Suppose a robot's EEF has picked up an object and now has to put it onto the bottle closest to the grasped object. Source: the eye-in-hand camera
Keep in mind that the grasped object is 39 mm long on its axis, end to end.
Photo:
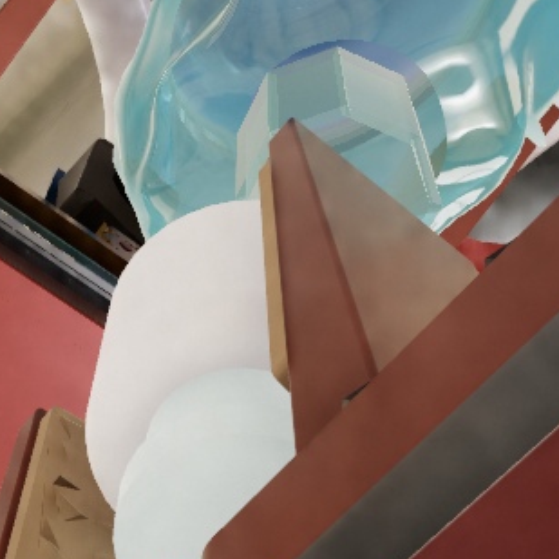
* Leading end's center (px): (254, 338)
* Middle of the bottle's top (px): (339, 202)
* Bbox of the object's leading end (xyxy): [108, 200, 401, 461]
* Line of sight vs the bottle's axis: 26.9°
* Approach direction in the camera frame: [0.02, -0.55, 0.83]
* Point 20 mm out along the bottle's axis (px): (349, 284)
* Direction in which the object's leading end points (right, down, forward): [0.01, -0.47, 0.88]
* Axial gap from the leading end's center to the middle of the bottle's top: 28 mm
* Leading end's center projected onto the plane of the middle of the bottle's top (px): (254, 215)
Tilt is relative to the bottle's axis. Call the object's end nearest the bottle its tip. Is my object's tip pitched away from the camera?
Yes.
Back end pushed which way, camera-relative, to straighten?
Away from the camera.
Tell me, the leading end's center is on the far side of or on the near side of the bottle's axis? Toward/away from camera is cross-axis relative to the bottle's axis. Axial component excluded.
Far side
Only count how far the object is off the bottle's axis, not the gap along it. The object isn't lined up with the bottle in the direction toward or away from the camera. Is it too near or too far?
Too far
